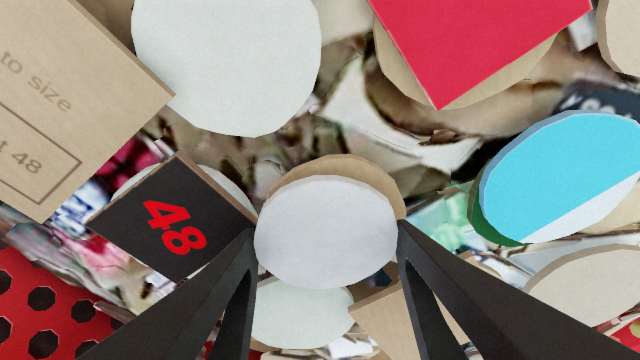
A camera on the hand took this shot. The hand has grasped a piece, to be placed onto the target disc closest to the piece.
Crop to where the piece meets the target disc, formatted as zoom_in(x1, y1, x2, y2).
zoom_in(180, 80, 460, 360)
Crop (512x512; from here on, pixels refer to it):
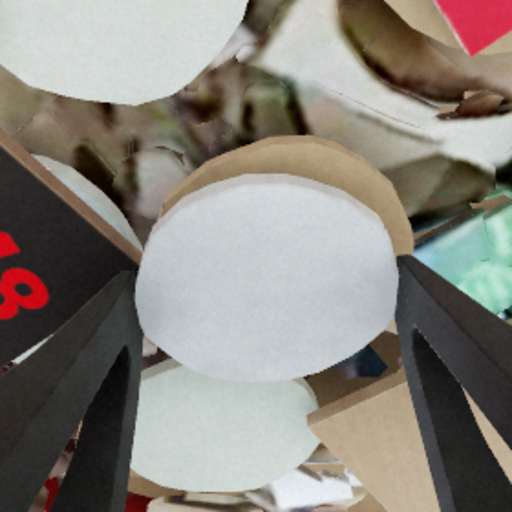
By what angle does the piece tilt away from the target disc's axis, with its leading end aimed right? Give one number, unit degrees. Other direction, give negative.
0
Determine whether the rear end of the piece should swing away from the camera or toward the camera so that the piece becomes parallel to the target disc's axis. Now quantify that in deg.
0 deg
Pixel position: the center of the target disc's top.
[280, 263]
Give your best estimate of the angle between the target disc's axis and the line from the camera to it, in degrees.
40 deg
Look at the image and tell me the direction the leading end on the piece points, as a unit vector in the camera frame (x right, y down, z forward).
[-0.05, -0.52, 0.85]
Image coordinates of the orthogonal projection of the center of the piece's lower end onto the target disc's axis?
[282, 282]
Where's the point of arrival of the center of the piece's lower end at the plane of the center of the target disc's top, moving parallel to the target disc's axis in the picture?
[265, 266]
